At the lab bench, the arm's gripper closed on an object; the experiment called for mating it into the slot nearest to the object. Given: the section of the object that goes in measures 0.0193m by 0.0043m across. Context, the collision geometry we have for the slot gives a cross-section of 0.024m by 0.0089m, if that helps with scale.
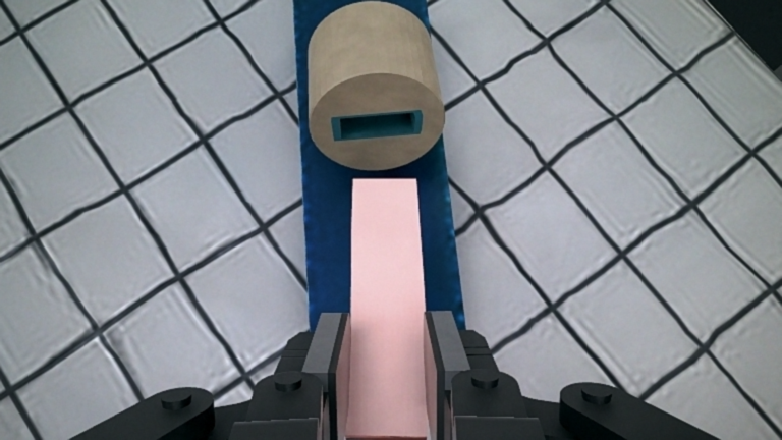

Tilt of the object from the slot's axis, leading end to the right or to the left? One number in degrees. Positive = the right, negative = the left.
4

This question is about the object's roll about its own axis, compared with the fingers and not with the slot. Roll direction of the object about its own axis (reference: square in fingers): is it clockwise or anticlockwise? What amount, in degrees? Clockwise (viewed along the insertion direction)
Anticlockwise, 1 deg

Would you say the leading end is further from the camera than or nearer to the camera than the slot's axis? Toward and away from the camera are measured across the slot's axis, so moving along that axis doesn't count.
Further

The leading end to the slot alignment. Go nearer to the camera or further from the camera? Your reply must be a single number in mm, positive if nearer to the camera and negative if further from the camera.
2.3

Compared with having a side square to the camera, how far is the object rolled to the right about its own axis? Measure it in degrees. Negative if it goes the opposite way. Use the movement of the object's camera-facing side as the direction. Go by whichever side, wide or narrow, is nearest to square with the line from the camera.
-1

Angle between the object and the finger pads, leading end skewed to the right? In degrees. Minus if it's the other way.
0

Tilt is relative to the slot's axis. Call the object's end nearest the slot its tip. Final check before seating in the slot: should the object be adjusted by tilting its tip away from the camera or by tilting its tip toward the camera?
It should be adjusted by tilting its tip 6° away from the camera.

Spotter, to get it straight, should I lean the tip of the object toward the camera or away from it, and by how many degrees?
Away from the camera, 6°
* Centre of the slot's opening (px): x=377, y=125
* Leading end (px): x=385, y=181
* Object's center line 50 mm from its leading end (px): x=387, y=342
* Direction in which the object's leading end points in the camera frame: [-0.01, -0.86, 0.51]
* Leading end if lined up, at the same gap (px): x=382, y=176
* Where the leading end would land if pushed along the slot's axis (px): x=379, y=130
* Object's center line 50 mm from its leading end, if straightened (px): x=401, y=333
